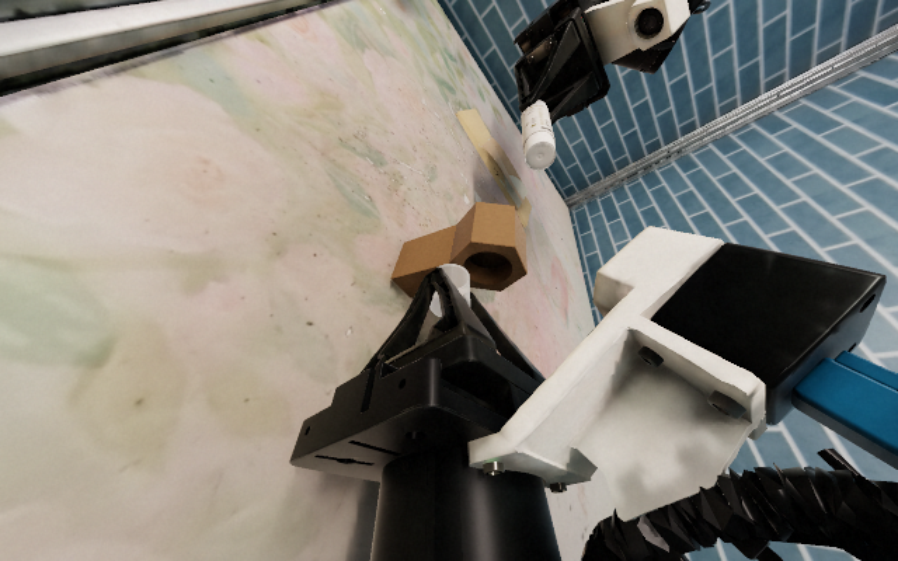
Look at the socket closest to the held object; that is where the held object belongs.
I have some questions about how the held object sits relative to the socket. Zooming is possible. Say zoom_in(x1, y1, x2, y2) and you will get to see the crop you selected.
zoom_in(340, 170, 540, 370)
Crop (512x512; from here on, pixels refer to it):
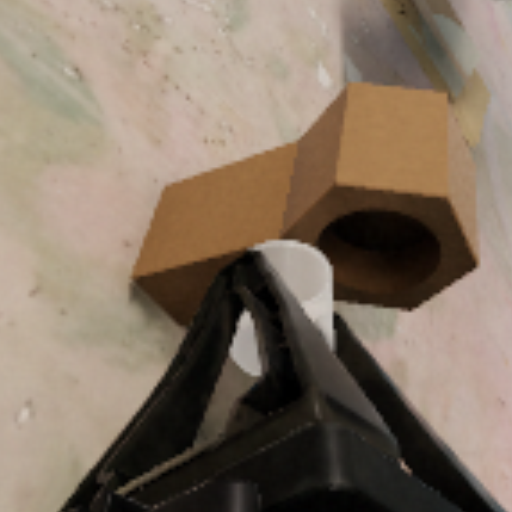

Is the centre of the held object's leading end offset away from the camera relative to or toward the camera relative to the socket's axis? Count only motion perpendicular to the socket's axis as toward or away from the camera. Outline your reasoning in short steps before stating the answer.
Leading end at [283, 275], socket at [377, 253]
Gap along the axis ≈ 2.2 mm
Pushed straight in, it lands at [284, 269]
Its miss has a component of 27.4 px away from the camera
Scale that way ≈ 2.52 px/mm
Offset = 27.4 / 2.52 = 10.9 mm
=> away

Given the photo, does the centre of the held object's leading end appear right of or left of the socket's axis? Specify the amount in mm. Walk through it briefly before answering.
Leading end at [283, 275], socket at [377, 253]
Gap along the axis ≈ 2.2 mm
Pushed straight in, it lands at [284, 269]
Its miss has a component of 89.9 px left
Scale that way ≈ 3.88 px/mm
Offset = 89.9 / 3.88 = 23.2 mm
=> 23.2 mm left

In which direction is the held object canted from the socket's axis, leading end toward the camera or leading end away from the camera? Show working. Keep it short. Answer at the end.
Leading end at [283, 275]
10 mm back along its center line: [282, 303]
If it were straight, that would be at [277, 305]
The difference has a component of 2.3 px toward the camera
At about 2.34 px/mm, that's 2.3 / 2.34 = 1.0 mm
Its tail end leans asin(1.0 / 10) = 6° that way, so its leading end points away from the camera
=> away

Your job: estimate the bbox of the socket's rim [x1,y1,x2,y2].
[315, 209, 441, 292]

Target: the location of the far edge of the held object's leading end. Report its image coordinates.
[281, 308]

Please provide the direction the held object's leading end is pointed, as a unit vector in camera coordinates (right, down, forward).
[0.02, -0.72, 0.70]

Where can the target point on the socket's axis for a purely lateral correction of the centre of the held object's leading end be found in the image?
[376, 260]
